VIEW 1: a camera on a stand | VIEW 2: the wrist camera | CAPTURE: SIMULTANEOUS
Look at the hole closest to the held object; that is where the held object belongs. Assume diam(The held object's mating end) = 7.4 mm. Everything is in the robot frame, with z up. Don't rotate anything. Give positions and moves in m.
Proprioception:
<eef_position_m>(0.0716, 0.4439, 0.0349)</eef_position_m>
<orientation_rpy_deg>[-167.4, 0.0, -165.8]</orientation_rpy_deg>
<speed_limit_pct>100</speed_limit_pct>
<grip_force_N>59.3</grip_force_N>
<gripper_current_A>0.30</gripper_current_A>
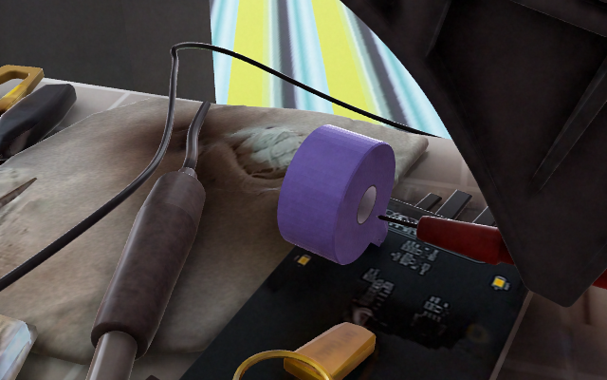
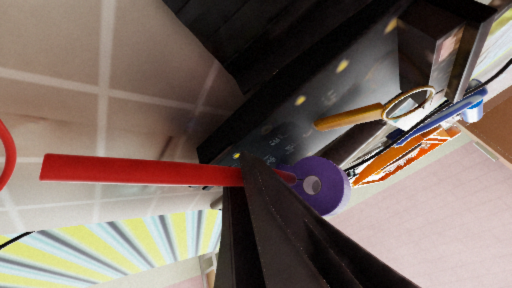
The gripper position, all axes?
(0.0716, 0.4439, 0.0349)
